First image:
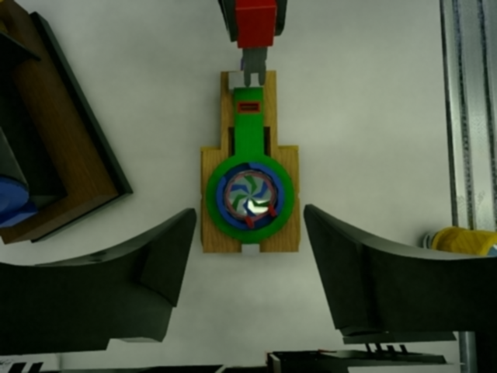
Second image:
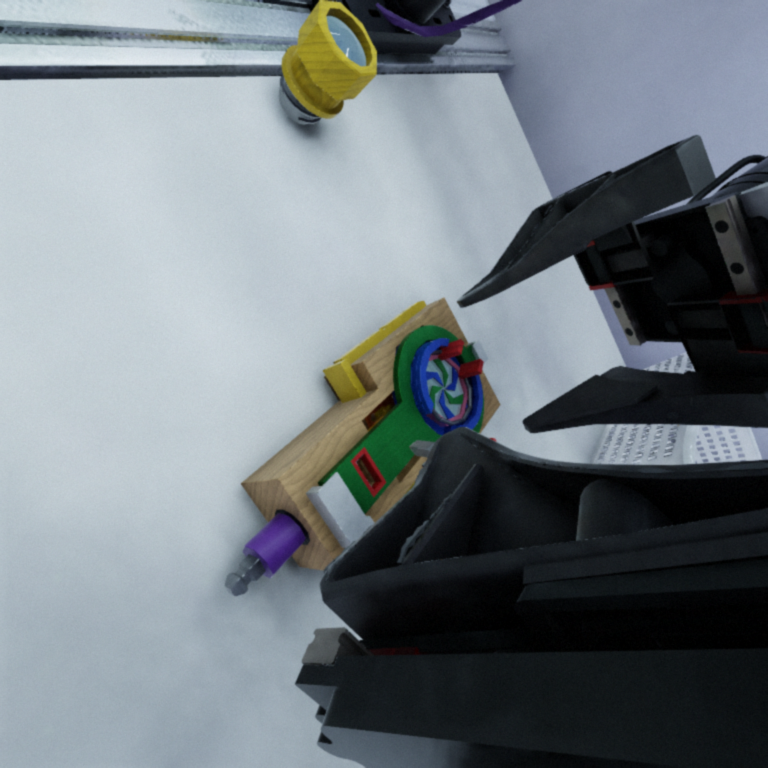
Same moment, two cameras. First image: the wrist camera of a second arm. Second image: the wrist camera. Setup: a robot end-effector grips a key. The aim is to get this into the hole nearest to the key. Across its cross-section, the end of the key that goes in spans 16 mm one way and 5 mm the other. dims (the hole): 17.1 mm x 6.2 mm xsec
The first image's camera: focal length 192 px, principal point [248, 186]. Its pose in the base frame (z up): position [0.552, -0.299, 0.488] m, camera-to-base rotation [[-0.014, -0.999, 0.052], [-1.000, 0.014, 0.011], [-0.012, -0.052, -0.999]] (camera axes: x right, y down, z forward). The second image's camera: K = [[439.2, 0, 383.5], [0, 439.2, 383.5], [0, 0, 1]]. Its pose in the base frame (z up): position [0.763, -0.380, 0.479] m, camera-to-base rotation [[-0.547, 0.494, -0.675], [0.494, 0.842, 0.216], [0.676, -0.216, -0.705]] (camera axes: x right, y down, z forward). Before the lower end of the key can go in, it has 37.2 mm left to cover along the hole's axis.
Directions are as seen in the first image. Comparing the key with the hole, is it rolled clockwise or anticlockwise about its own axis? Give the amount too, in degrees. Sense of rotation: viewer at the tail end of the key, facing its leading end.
3° anticlockwise
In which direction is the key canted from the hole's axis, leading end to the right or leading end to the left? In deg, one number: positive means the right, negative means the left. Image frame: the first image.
1
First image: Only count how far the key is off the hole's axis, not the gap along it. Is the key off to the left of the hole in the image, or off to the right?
It's off to the right.
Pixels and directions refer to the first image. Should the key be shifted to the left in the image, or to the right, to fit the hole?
It should be shifted to the left.
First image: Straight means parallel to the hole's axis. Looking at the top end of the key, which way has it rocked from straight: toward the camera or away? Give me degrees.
Away from the camera, 17°
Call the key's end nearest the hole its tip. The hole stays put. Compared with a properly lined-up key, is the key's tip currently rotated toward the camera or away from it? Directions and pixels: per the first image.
The tip is rotated 17° toward the camera.
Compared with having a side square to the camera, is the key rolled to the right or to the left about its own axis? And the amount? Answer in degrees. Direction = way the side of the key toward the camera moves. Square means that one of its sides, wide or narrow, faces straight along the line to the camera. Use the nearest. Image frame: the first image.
5° right
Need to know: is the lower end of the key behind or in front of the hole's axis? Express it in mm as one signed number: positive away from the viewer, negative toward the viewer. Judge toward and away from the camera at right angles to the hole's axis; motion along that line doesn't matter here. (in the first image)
-0.4
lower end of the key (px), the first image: [254, 85]
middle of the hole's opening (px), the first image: [248, 107]
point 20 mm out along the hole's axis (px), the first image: [248, 96]
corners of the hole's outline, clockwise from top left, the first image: [239, 104], [257, 103], [257, 110], [239, 110]
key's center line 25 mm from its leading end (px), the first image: [254, 53]
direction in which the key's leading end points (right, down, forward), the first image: [0.02, 0.34, 0.94]
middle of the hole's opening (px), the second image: [369, 471]
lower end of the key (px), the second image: [418, 456]
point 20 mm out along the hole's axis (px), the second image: [396, 468]
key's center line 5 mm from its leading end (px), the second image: [424, 457]
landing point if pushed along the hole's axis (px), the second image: [364, 463]
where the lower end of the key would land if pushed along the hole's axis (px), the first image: [253, 107]
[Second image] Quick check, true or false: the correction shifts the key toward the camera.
False
